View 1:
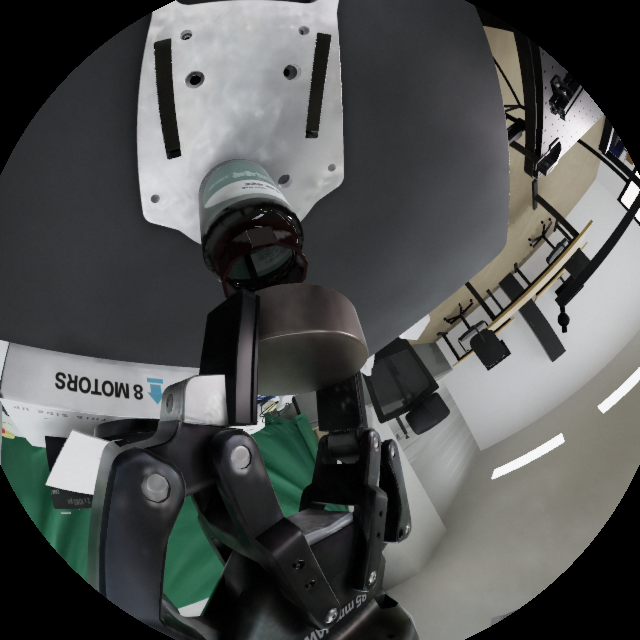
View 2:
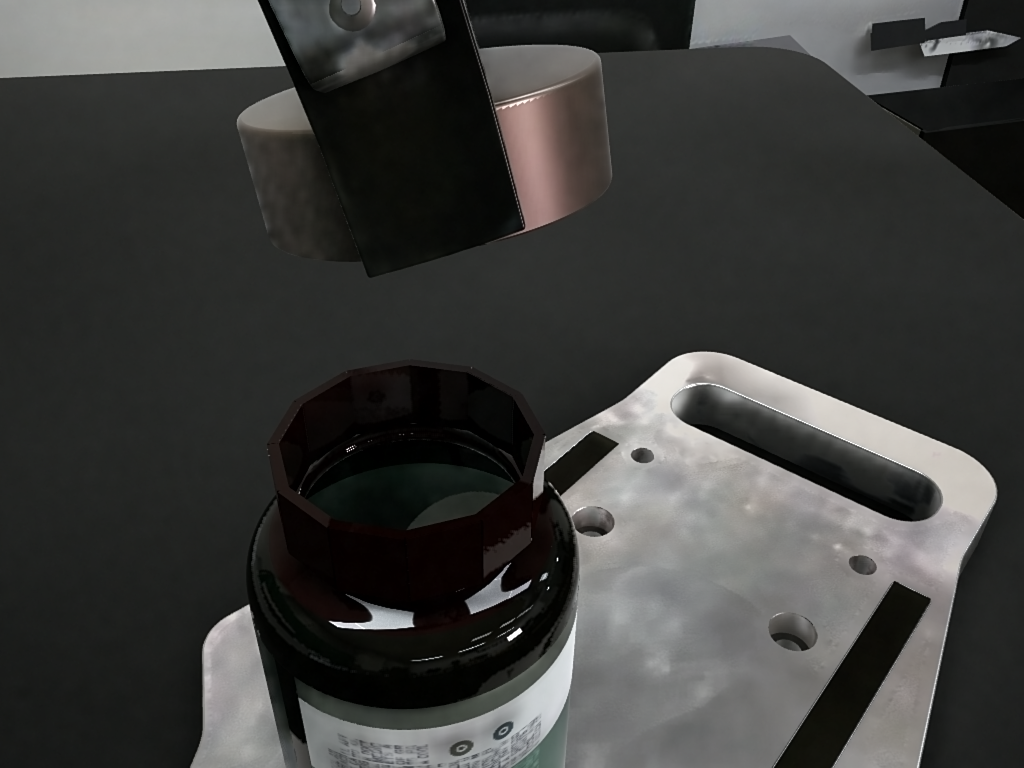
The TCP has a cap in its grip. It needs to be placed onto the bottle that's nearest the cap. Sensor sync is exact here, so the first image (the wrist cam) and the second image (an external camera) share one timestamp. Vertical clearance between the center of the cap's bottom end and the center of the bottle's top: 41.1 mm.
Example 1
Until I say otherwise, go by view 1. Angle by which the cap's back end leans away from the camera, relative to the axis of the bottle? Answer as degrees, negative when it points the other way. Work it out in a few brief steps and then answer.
Leading end at [289, 330]
10 mm back along its center line: [292, 353]
If it were straight, that would be at [298, 352]
The difference has a component of 0.8 px closer to the camera
At about 1.06 px/mm, that's 0.8 / 1.06 = 0.8 mm
Its back end leans asin(0.8 / 10) = 5° that way, so its leading end points farther from the camera
So: -5
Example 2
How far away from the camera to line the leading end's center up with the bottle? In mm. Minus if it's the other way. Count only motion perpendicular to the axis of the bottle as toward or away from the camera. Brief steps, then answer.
View 1: leading end at [289, 330], bottle at [266, 279]
View 2: leading end at [440, 198], bottle at [407, 438]
Let g be the gap along the axis, d the offset away from view 1's camera, and s the offset to the right in view 1
s ≈ 1.1 mm
In view 1 it looks 22.3 mm out along the axis: 0.74 g + 0.67 d = 22.3
In view 2 it looks 37.4 mm out along the axis: 0.77 g - 0.52 d - 0.37 s = 37.4
Solving: g = 41.0 mm, d = -12.0 mm
So: 12.0
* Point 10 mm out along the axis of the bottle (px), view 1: [271, 292]
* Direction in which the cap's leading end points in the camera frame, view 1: [-0.18, -0.81, 0.56]
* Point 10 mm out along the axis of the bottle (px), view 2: [404, 393]
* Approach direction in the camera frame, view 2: [-0.01, 0.80, 0.60]
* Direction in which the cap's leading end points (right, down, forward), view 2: [0.15, 0.88, 0.45]
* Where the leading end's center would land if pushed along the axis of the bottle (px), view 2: [447, 404]
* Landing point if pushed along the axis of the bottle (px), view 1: [262, 263]
